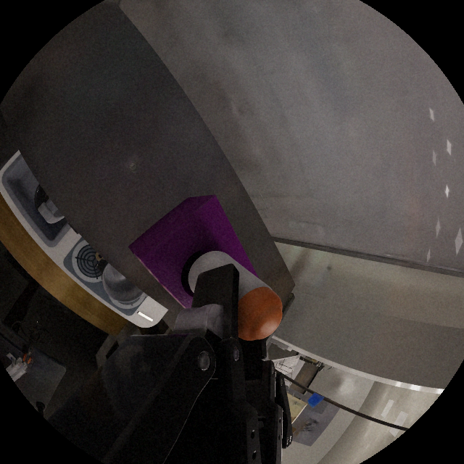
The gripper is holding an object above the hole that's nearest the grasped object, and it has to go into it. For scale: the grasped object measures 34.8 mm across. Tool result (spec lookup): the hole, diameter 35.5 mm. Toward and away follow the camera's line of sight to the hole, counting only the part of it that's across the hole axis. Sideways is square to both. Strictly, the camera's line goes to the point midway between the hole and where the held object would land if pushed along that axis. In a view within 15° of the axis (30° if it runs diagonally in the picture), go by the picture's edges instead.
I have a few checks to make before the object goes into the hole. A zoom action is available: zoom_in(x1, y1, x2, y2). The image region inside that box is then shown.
zoom_in(150, 180, 350, 380)
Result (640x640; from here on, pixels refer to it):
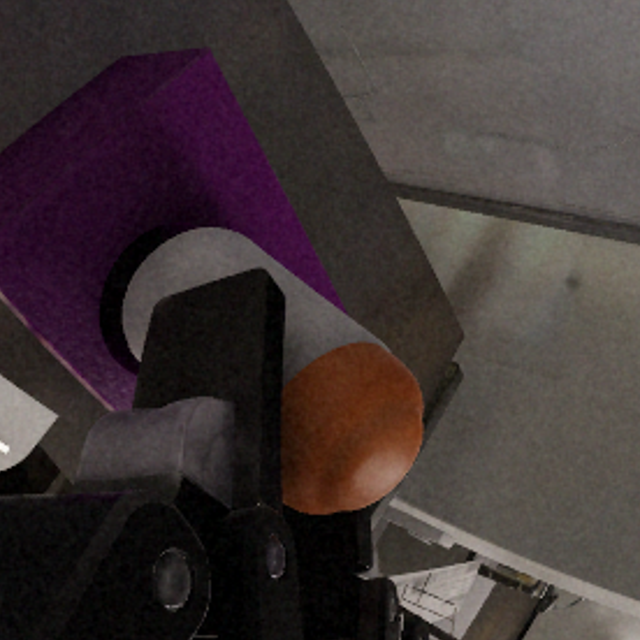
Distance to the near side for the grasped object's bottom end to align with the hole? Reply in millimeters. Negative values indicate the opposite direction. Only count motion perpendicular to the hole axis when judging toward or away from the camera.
1.7
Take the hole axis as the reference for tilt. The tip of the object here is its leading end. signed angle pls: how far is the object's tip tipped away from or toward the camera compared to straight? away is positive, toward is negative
+2°
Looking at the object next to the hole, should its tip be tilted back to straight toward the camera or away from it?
Its tip should be tilted back toward the camera.
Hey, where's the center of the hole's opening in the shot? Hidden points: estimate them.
[172, 303]
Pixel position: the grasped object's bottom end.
[193, 298]
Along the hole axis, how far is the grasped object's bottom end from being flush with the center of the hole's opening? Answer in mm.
3.8 mm
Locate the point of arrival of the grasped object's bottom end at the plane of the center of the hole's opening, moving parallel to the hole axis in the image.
[183, 294]
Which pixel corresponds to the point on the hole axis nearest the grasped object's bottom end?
[182, 307]
